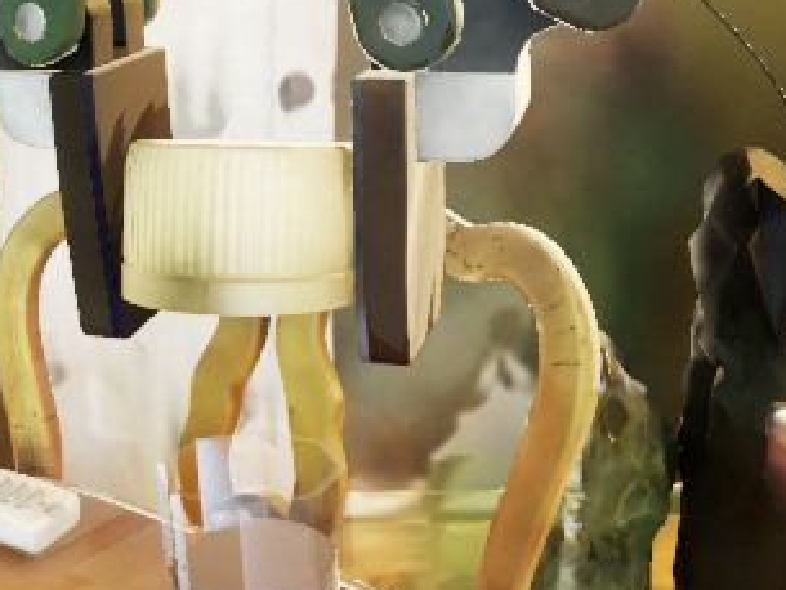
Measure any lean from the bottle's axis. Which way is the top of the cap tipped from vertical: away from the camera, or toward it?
away
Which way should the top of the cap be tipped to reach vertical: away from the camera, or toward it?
toward
